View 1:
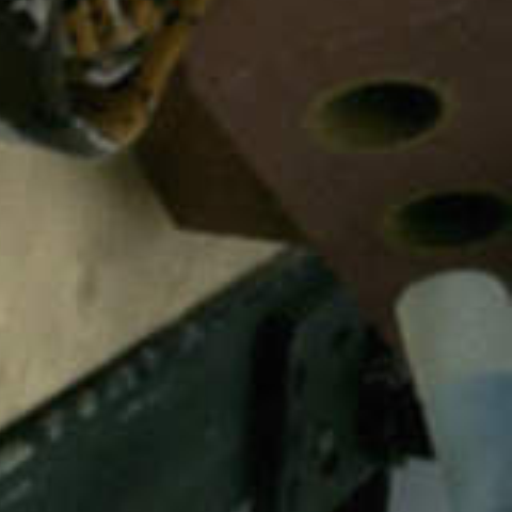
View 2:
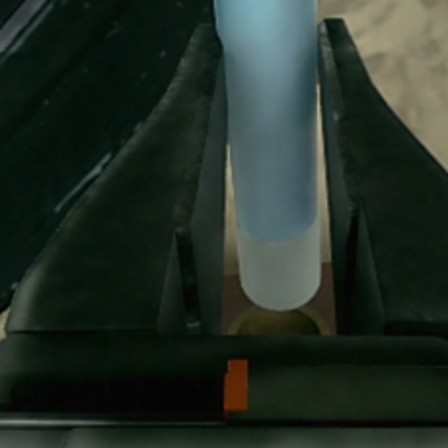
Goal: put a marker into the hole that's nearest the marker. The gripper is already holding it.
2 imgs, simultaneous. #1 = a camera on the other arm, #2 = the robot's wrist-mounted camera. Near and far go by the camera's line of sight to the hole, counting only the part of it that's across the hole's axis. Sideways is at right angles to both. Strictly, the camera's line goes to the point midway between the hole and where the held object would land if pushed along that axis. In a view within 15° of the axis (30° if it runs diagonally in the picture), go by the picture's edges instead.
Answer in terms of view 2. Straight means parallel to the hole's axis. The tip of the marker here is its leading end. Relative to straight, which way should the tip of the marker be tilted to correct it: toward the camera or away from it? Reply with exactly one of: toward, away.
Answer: toward
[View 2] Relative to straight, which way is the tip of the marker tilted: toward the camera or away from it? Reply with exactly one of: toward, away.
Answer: away
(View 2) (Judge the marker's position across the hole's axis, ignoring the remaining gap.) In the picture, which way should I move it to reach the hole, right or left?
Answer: left
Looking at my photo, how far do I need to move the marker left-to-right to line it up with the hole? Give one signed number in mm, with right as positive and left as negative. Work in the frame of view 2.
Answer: -2.1 mm
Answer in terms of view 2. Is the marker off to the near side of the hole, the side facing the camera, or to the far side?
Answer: far
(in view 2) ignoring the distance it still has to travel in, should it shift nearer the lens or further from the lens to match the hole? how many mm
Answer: nearer the lens, 2.2 mm
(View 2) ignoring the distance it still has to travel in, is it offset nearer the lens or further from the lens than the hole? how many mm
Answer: further from the lens, 2.2 mm
